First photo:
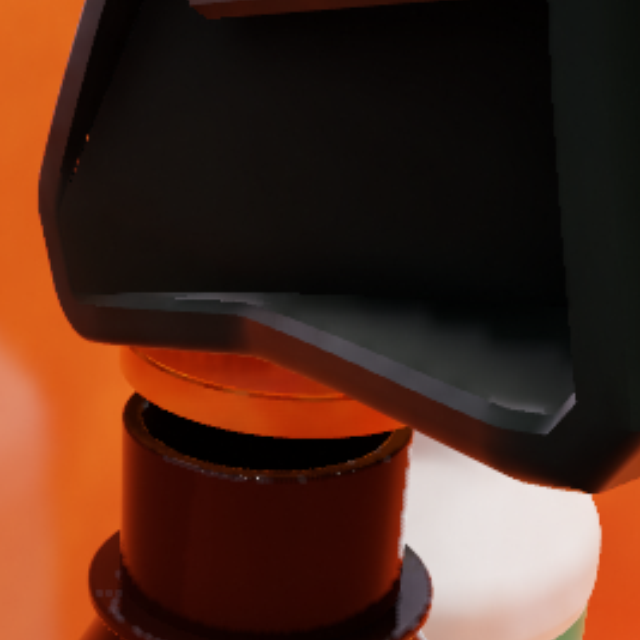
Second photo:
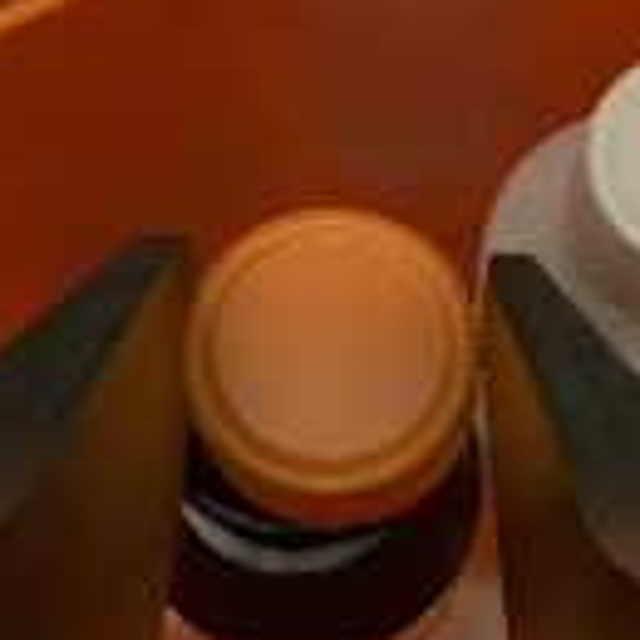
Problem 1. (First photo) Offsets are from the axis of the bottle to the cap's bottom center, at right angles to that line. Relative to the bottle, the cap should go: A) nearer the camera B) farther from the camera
A

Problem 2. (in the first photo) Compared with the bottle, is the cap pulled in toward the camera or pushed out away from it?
Pushed out

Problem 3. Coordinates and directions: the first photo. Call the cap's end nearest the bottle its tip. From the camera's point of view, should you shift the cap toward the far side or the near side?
The near side

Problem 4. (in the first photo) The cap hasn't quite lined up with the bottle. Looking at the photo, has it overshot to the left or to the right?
It has overshot to the right.

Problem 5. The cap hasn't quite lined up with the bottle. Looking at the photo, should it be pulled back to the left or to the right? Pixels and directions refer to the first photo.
It should be pulled back to the left.
